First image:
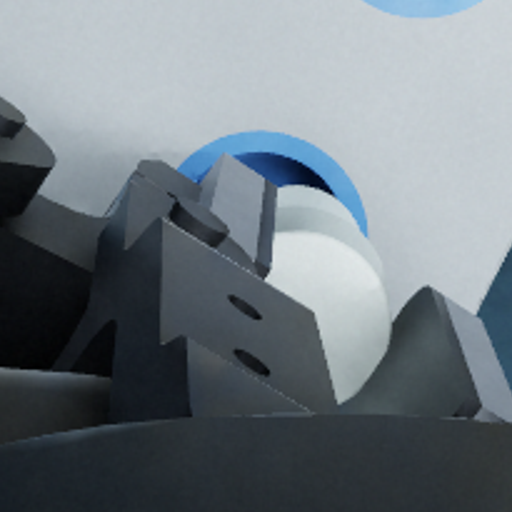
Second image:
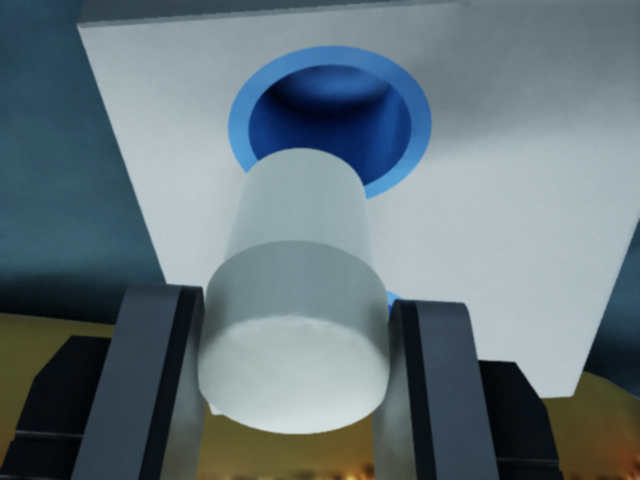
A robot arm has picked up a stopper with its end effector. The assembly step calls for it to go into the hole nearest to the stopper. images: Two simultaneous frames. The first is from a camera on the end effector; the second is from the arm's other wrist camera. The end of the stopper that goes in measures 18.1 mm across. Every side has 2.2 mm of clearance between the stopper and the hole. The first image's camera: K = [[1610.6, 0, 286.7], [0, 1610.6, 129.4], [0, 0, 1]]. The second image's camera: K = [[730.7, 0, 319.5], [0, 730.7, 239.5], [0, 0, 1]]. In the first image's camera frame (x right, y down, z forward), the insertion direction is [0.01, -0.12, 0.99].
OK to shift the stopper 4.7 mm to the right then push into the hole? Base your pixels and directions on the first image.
Not yet. That move goes the wrong way. Swing the stopper's back end 4 deg toward the top of the picture, pivoting on its leading end. Move the stopper 4.7 mm to the left. Then slide it straight in.
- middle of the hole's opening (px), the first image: (259, 238)
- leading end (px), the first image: (295, 248)
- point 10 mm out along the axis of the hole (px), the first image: (257, 253)
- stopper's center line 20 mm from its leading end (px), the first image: (295, 297)
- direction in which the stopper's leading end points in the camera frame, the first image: [0.01, -0.20, 0.98]
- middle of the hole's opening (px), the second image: (329, 133)
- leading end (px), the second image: (302, 195)
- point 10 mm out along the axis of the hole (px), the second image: (332, 183)
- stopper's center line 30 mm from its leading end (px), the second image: (292, 383)
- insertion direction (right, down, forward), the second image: [-0.02, -0.74, 0.67]
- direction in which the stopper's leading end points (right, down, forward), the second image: [0.02, -0.69, 0.72]
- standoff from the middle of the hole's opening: 9.3 mm
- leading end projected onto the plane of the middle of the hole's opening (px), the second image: (302, 149)
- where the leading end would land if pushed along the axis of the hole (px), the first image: (295, 234)
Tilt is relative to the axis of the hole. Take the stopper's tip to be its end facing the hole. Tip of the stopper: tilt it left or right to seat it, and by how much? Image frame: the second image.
Left by 2°
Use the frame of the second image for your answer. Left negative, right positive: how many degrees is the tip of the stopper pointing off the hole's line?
2°
